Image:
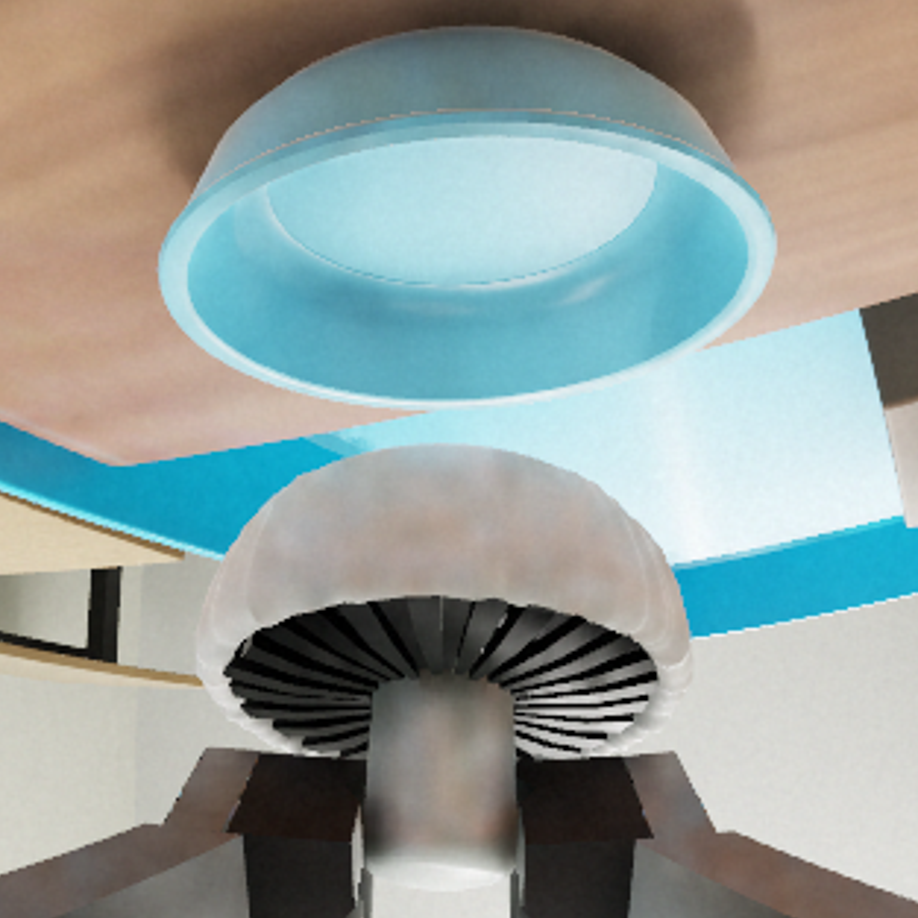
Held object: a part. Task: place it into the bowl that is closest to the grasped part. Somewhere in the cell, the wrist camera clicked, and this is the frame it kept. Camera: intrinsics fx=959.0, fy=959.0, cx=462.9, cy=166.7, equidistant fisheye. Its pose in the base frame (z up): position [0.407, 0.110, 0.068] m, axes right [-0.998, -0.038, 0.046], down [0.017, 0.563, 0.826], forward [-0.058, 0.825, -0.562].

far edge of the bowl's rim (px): (471, 403)
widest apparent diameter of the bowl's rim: 567 px
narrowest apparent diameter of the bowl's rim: 260 px

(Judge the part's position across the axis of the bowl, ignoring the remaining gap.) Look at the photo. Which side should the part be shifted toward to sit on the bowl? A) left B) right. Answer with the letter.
B

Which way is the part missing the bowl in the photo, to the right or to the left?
It's missing it to the left.
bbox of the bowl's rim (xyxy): [185, 142, 751, 404]
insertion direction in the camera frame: [-0.05, -0.83, 0.56]
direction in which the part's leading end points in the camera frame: [0.01, -0.55, 0.83]
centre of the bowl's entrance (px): (469, 307)

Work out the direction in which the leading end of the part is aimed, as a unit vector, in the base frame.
[-0.06, 0.38, -0.92]
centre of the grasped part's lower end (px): (447, 542)

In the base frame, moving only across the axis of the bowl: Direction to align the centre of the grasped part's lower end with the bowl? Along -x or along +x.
-x
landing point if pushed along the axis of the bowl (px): (437, 294)

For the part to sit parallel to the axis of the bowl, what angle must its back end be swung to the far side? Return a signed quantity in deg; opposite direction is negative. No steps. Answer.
+22

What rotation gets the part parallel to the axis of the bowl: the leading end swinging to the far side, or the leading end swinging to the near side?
near side

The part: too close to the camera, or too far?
Too close

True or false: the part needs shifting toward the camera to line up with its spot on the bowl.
False

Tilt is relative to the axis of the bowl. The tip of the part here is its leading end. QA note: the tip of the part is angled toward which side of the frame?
Right

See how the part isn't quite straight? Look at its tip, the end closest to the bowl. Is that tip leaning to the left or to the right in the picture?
Right

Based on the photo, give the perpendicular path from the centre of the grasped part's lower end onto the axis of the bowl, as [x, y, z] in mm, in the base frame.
[-3.9, 3.5, 0.0]

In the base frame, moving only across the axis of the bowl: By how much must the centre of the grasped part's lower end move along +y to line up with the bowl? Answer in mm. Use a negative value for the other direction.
+3.5
